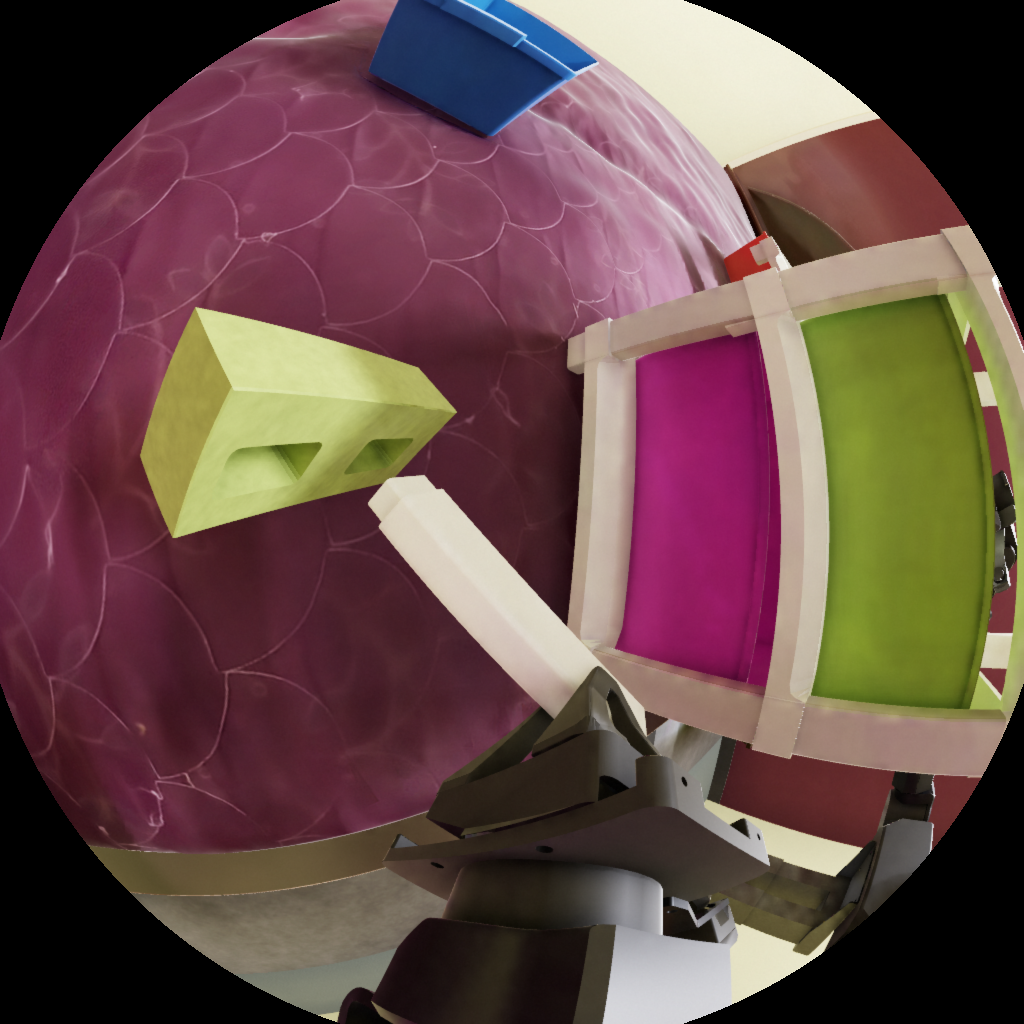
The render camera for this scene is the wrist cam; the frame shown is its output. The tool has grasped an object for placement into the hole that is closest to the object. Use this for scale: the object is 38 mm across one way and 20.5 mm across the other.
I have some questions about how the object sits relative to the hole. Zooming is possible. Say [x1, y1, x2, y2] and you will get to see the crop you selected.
[320, 380, 650, 710]
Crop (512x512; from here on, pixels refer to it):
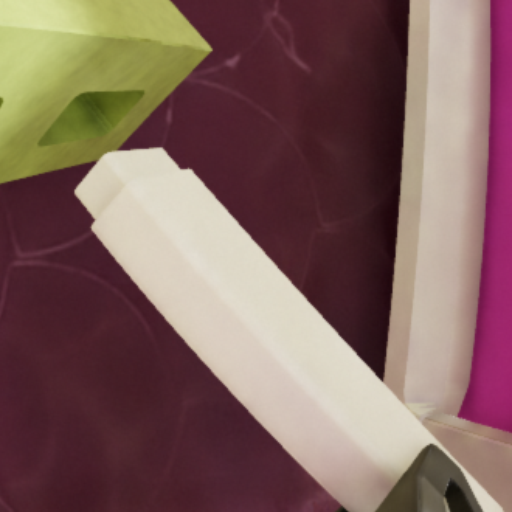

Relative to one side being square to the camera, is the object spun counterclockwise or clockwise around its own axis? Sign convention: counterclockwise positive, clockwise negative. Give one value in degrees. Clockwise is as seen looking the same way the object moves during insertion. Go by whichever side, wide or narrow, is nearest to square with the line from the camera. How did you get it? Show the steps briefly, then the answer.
Across its leading end, its midline runs from [104, 187] to [137, 149]
Square to the camera, that would run from [99, 187] to [142, 151]
So it's rolled about 27° counterclockwise
So: 27

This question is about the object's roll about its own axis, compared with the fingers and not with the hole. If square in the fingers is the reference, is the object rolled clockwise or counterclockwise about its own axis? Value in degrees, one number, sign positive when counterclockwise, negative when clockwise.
-3

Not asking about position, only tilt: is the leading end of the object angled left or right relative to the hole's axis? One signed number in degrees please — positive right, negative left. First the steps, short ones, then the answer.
Leading end at [120, 169]
50 mm back along its center line: [233, 300]
If it were straight, that would be at [230, 302]
The difference has a component of 3.4 px right
At about 3.53 px/mm, that's 3.4 / 3.53 = 1.0 mm
Its tail end leans asin(1.0 / 50) = 1° that way, so its leading end points left
So: -1

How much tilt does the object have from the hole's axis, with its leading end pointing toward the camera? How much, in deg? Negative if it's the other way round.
-4

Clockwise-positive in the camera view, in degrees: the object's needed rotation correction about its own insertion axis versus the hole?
-2°

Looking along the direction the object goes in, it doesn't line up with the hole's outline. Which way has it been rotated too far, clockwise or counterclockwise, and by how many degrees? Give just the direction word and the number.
clockwise 2
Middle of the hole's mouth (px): [94, 116]
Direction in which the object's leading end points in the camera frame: [-0.67, -0.74, 0.07]
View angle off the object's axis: 72°
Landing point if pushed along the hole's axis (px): [85, 123]
